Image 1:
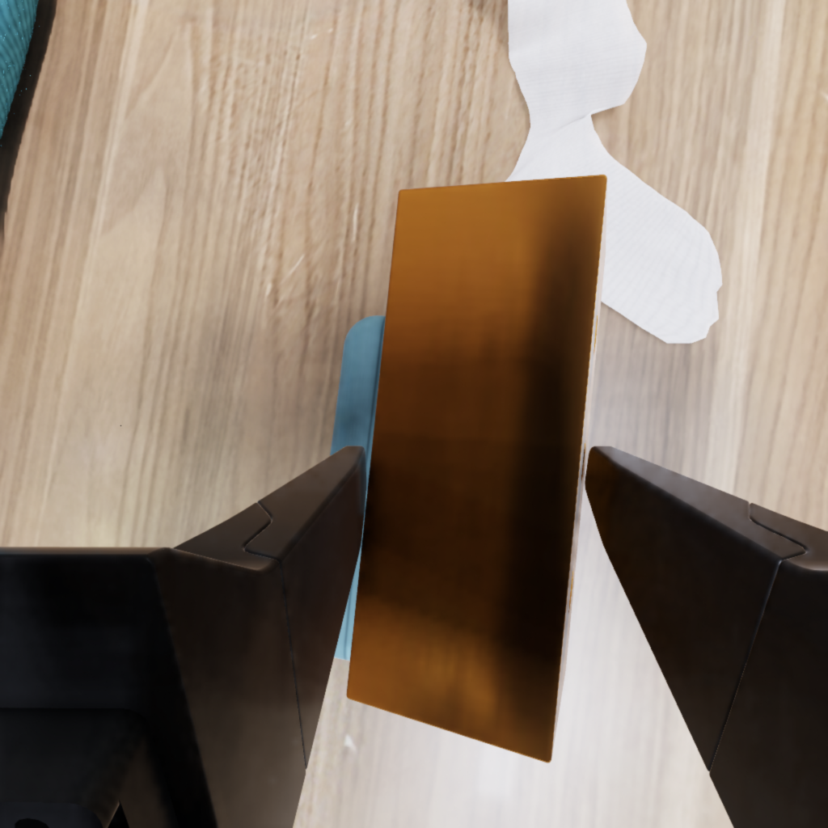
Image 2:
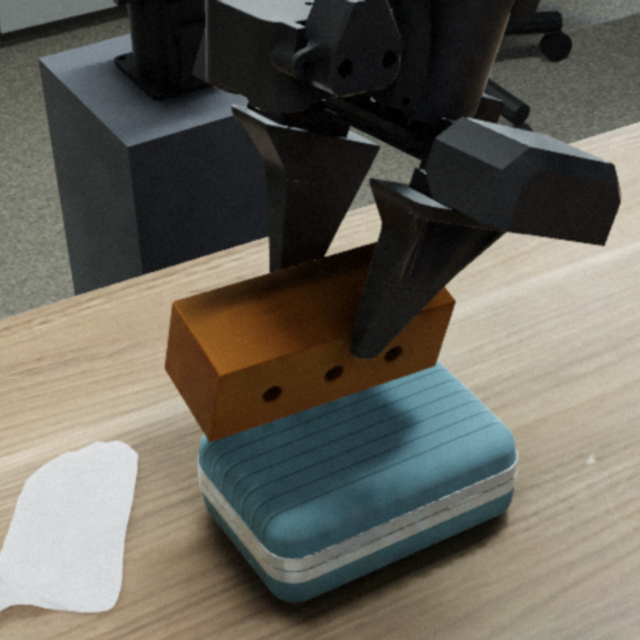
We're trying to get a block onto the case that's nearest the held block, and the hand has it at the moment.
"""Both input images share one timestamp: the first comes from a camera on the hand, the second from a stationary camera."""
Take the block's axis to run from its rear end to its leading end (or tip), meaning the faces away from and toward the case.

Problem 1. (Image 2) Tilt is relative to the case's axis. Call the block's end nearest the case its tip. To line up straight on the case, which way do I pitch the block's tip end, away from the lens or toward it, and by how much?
Toward the lens, 11°
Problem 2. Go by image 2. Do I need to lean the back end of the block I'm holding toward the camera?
No.
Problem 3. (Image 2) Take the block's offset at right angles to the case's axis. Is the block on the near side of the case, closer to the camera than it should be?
No
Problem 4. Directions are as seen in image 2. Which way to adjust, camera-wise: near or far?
Near.
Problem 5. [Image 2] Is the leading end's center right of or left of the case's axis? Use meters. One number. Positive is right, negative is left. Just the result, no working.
-0.021
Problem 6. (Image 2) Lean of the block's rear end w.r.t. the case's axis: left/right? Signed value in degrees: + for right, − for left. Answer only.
10
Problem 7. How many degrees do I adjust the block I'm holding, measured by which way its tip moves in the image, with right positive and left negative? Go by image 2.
10°
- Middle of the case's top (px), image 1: [439, 492]
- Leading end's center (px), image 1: [505, 450]
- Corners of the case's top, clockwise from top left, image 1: [354, 318], [567, 339], [532, 683], [310, 646]
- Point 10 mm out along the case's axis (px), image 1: [438, 494]
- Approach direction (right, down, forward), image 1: [0.09, 0.09, 0.99]
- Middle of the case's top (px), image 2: [356, 432]
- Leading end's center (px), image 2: [302, 367]
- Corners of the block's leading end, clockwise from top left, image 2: [163, 368], [386, 299], [435, 366], [209, 443]
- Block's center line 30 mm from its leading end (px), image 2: [313, 317]
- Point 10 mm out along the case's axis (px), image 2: [356, 413]
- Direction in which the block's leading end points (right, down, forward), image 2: [-0.15, 0.65, 0.75]
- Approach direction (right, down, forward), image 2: [0.03, 0.79, 0.62]
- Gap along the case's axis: 0.029 m
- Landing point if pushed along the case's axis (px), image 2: [304, 422]
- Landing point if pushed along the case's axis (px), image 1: [497, 451]
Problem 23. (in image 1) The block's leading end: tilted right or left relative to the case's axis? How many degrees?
Right, 15 deg
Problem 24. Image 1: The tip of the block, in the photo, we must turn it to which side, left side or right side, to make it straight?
left
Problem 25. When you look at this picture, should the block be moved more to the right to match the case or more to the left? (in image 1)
left
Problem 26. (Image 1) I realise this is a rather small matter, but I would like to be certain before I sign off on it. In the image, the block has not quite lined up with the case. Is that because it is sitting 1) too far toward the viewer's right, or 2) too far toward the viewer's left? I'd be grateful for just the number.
1
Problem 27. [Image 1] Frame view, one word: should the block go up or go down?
down
